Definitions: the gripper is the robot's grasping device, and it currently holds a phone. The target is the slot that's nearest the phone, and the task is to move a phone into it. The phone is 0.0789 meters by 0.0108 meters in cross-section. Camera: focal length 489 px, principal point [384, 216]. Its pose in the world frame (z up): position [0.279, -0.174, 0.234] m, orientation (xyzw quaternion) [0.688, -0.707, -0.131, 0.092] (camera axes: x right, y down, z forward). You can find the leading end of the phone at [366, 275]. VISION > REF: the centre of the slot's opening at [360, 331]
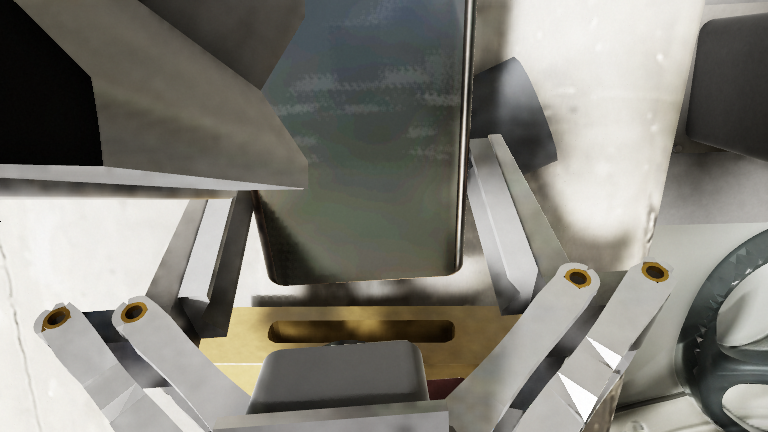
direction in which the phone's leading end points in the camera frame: [0.04, 0.84, 0.53]
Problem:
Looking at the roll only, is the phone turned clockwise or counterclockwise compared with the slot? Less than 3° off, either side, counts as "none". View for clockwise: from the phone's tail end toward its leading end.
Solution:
counterclockwise
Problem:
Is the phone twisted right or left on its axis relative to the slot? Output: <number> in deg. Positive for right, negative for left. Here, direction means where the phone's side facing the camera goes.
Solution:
5
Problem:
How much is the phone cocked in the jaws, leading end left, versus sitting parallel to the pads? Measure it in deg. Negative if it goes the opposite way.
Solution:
1
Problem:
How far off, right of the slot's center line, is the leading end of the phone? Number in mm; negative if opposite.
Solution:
4.5
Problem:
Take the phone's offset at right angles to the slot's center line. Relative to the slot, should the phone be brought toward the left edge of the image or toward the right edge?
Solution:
It should be brought toward the left edge.
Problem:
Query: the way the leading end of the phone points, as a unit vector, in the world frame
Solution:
[-0.97, 0.00, -0.25]
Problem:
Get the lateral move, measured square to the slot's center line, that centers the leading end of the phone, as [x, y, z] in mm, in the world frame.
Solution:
[-0.7, 4.1, 3.1]
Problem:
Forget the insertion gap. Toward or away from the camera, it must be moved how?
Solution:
Toward the camera
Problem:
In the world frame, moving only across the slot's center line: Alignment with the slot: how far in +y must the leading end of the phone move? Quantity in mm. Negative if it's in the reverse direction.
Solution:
4.1
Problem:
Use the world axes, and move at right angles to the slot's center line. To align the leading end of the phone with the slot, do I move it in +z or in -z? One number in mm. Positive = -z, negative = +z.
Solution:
-3.1
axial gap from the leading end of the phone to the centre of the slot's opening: 28.4 mm
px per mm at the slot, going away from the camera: 1.7
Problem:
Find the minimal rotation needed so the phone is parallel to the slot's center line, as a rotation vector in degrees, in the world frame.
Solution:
[0, 1, 0]
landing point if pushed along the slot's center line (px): [370, 325]
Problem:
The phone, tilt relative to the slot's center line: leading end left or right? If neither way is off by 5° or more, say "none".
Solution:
none
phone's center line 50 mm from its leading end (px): [357, 164]
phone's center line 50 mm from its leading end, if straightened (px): [357, 164]
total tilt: 1°
